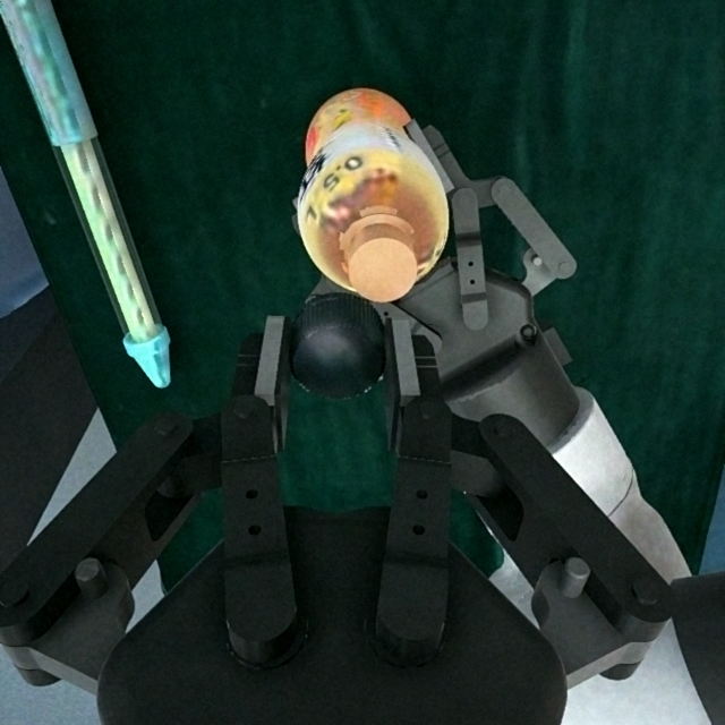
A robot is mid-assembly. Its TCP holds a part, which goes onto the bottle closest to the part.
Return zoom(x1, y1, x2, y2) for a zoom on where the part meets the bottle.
zoom(170, 170, 410, 410)
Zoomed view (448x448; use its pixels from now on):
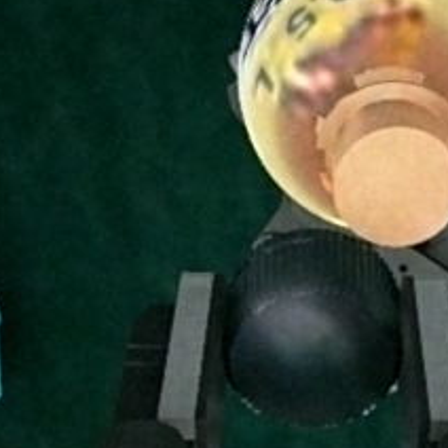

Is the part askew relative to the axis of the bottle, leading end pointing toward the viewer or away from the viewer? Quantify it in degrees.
toward, 3°

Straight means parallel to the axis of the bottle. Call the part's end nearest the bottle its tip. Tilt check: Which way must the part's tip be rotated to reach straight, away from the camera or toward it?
The tip must be rotated 3° away from the camera.

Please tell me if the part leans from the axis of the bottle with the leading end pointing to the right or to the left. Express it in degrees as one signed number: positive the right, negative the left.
1

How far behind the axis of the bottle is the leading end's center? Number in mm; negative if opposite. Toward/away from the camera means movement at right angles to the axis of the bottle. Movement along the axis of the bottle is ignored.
4.9
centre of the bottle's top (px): (397, 188)
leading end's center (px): (312, 304)
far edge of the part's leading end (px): (321, 375)
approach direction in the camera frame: [-0.04, -0.53, 0.85]
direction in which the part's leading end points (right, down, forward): [-0.03, -0.58, 0.82]
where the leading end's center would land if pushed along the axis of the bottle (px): (311, 220)
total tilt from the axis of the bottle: 3°
